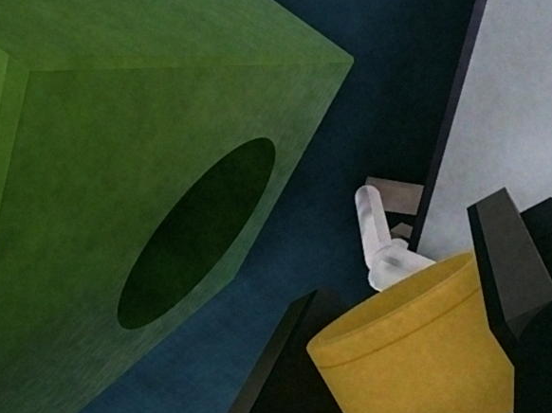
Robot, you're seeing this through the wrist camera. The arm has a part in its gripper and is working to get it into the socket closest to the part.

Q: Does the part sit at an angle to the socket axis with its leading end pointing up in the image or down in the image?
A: Up
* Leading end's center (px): [395, 294]
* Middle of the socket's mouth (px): [206, 233]
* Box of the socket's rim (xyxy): [117, 137, 275, 329]
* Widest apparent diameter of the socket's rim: 239 px
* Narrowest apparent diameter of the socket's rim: 69 px
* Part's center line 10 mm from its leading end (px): [427, 351]
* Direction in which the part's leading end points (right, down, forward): [-0.48, -0.88, -0.02]
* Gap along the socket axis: 2.8 cm
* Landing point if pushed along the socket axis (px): [240, 187]
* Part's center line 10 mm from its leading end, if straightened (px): [449, 331]
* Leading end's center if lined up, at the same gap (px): [363, 340]
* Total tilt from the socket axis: 26°
